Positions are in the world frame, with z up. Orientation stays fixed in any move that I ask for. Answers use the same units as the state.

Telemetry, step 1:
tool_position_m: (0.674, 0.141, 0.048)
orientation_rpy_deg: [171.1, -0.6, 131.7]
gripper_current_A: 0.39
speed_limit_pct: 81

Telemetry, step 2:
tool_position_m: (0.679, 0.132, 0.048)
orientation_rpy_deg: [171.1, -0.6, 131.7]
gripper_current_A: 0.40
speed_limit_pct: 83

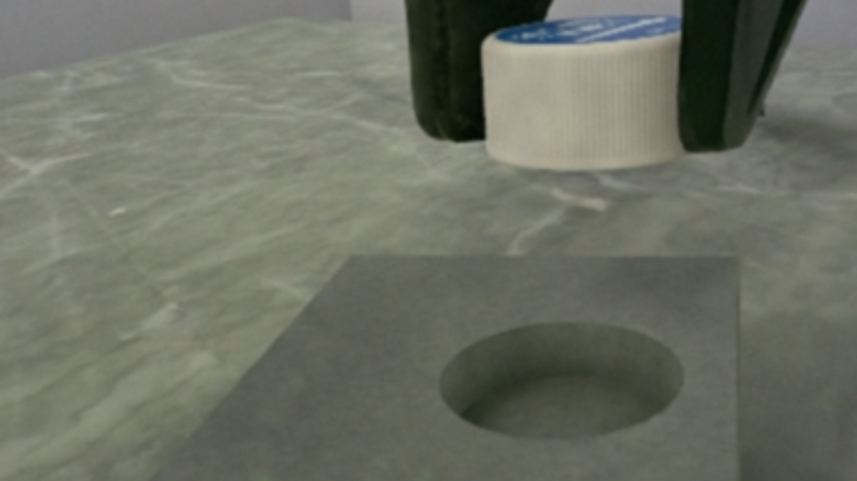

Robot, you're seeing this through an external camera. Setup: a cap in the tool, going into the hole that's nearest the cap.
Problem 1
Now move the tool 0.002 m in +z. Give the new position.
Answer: (0.679, 0.132, 0.050)
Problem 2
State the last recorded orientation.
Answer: [171.1, -0.6, 131.7]
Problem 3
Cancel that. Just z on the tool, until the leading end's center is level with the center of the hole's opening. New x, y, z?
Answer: (0.679, 0.132, 0.022)
